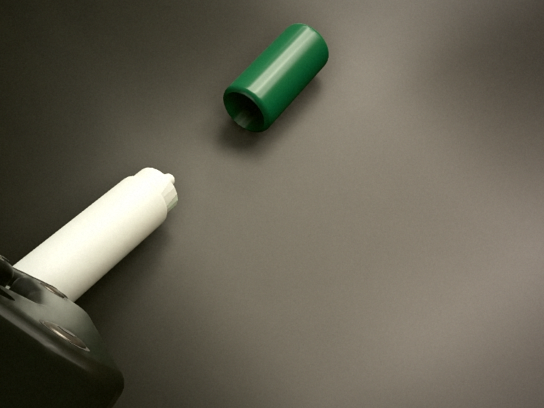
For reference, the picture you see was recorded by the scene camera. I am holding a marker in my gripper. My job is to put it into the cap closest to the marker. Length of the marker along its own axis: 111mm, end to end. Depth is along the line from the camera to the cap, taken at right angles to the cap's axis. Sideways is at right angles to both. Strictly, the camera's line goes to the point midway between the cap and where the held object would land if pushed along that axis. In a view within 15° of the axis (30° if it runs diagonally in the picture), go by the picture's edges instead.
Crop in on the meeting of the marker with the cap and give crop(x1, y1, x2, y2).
crop(20, 40, 350, 370)
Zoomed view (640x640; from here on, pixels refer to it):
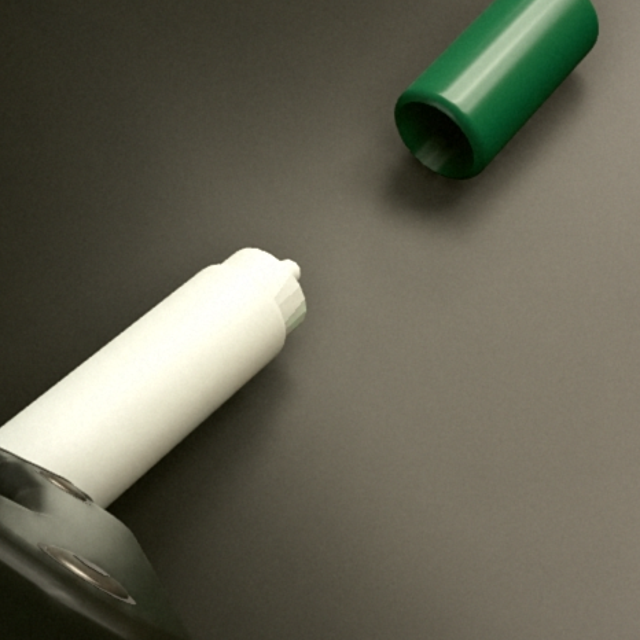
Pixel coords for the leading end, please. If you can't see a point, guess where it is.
(295, 266)
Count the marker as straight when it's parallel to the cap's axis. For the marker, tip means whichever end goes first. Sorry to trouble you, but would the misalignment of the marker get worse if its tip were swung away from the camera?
Yes
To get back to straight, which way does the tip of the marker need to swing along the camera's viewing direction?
Toward the camera
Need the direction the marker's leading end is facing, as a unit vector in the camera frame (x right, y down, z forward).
[0.53, -0.54, 0.65]
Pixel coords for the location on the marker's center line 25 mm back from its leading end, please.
(188, 355)
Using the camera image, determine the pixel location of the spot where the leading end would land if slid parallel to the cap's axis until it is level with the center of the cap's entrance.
(423, 131)
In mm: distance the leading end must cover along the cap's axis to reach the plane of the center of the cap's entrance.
35 mm
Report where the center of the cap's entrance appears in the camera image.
(435, 139)
